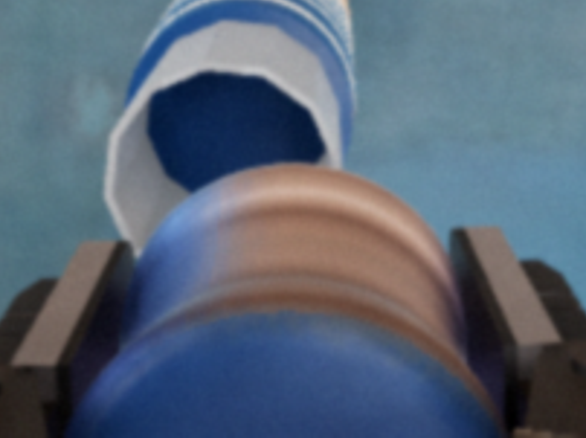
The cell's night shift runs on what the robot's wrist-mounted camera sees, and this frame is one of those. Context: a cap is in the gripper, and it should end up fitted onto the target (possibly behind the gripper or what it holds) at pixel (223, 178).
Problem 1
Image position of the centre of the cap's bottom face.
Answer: [294, 323]
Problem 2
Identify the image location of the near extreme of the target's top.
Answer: [240, 61]
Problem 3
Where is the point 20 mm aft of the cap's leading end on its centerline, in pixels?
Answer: [290, 420]
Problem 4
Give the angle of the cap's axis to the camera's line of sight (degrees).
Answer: 32°
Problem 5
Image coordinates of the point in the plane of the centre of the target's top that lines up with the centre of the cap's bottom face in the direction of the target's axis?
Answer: [299, 227]
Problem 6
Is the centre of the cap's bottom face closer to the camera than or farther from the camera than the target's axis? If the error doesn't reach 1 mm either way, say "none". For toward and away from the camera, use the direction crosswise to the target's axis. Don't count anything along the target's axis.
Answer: farther
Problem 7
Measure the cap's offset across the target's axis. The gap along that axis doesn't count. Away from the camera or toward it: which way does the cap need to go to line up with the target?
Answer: toward
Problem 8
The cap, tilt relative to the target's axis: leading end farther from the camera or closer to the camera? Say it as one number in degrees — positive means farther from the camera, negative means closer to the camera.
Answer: -5
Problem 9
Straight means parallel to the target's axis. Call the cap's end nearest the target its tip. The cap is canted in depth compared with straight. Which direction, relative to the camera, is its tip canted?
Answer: Toward the camera
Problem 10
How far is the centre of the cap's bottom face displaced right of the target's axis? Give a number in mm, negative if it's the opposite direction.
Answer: +14
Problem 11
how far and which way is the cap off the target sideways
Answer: 14 mm right
